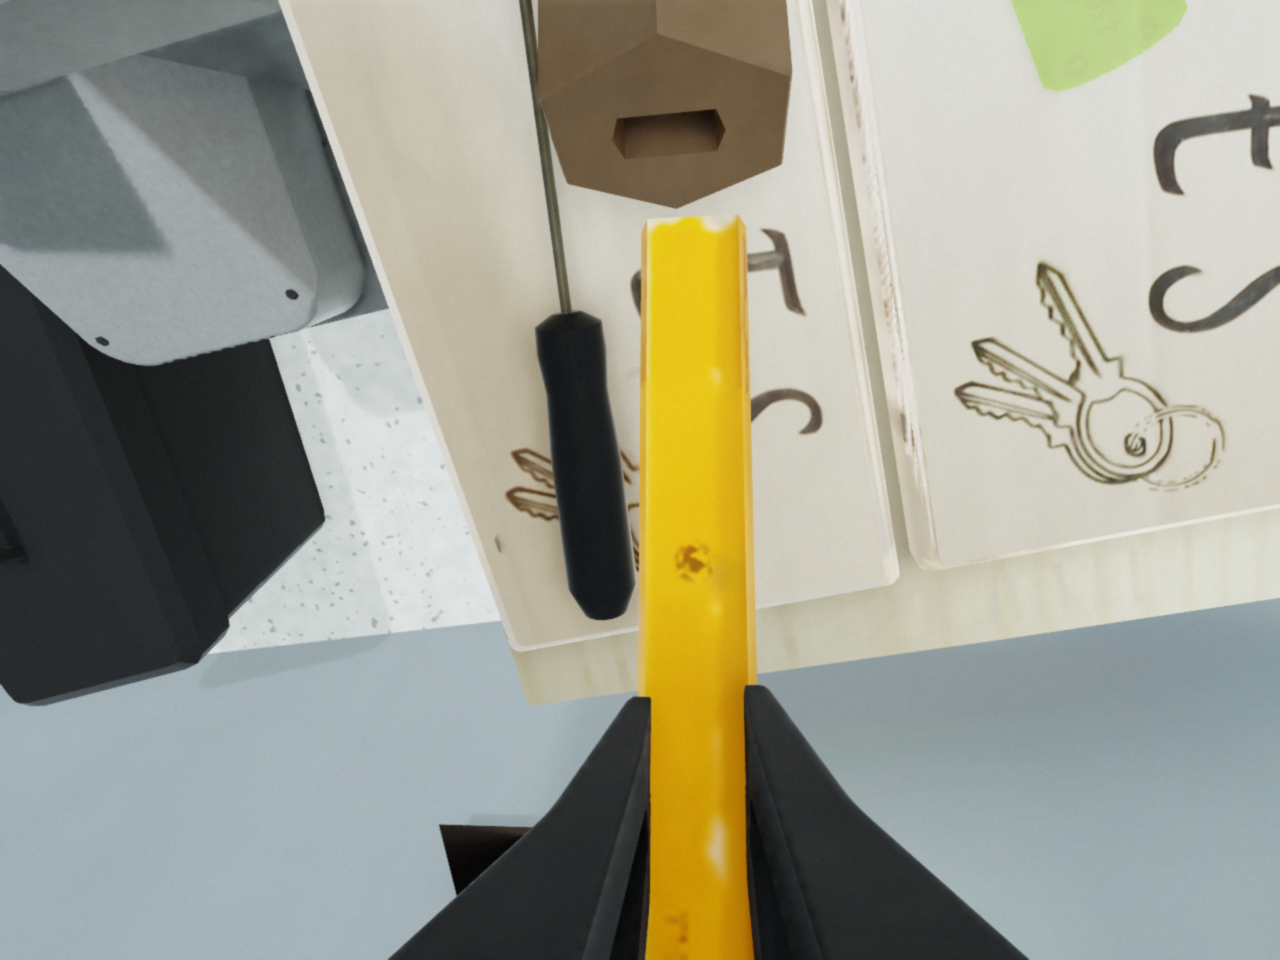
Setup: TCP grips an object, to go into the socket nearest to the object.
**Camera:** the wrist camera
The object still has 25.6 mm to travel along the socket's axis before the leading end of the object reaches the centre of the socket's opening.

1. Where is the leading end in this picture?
(693, 229)
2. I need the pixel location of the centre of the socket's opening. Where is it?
(668, 135)
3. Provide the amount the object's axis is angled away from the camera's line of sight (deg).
60°
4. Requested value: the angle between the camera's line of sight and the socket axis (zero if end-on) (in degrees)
54°
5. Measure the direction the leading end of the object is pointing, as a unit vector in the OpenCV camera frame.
[0.01, -0.98, 0.21]
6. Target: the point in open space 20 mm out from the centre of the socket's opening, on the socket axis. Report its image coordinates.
(672, 234)
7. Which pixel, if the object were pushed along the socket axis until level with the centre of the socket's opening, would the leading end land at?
(686, 93)
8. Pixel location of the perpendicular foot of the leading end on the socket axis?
(674, 263)
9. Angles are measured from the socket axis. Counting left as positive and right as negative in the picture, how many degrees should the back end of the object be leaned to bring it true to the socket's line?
-2°
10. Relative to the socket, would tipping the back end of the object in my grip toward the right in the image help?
Yes
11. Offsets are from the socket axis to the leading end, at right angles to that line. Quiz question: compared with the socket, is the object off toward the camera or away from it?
Toward it
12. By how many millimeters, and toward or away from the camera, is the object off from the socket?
10.6 mm toward the camera.
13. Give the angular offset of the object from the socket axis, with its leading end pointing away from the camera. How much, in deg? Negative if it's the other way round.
-1
